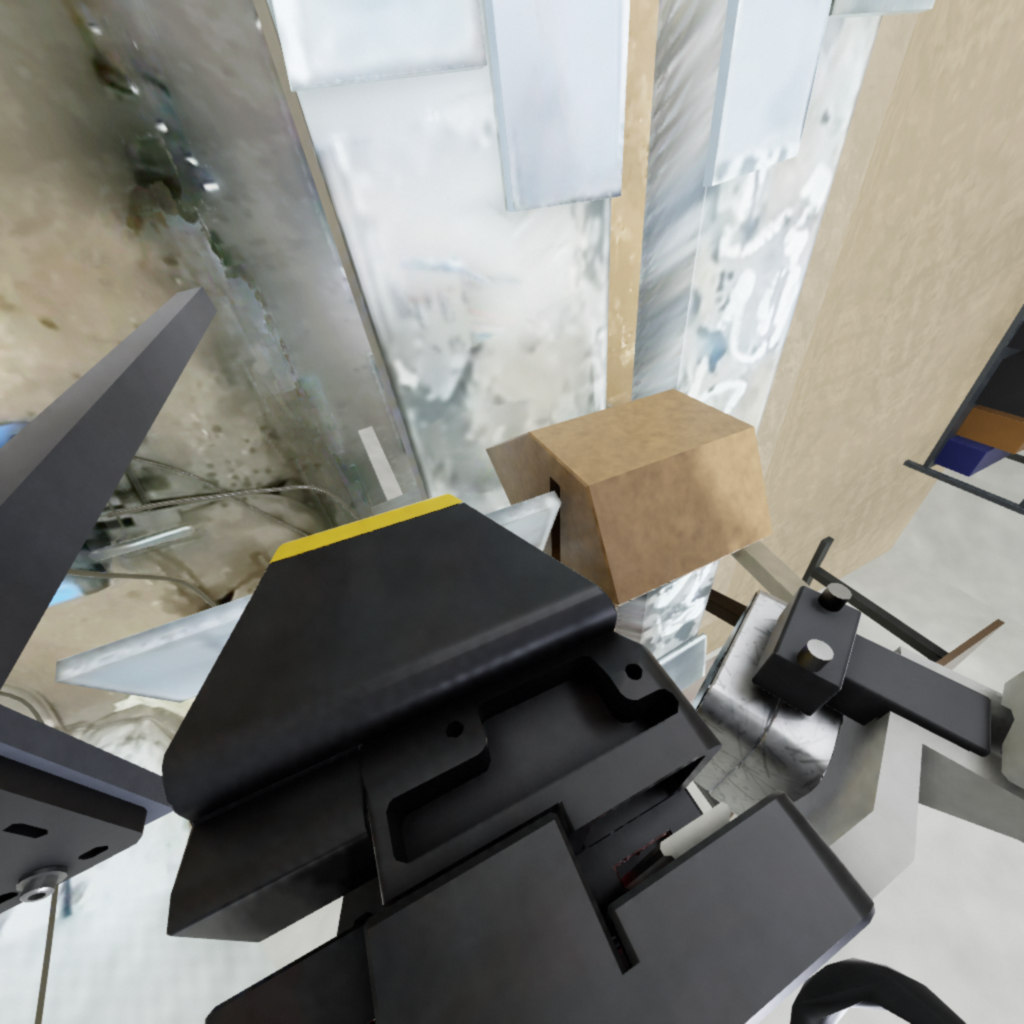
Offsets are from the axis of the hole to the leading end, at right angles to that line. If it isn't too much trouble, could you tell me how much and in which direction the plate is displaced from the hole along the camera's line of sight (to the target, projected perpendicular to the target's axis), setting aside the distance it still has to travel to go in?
2.5 mm away from the camera
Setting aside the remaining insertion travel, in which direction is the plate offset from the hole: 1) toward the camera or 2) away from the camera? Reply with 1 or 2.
2
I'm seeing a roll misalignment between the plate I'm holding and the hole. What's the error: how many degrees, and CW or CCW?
22° CW
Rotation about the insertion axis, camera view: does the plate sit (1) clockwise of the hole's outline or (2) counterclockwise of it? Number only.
1
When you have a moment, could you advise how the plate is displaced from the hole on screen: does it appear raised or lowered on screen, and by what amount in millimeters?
Raised, 2.2 mm
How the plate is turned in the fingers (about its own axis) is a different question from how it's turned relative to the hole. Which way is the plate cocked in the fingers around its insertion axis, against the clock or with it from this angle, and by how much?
With the clock, 18°
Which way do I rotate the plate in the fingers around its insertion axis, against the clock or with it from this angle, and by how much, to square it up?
Against the clock, 18°
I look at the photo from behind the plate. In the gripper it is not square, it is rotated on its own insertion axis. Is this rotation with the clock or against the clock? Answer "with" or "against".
with
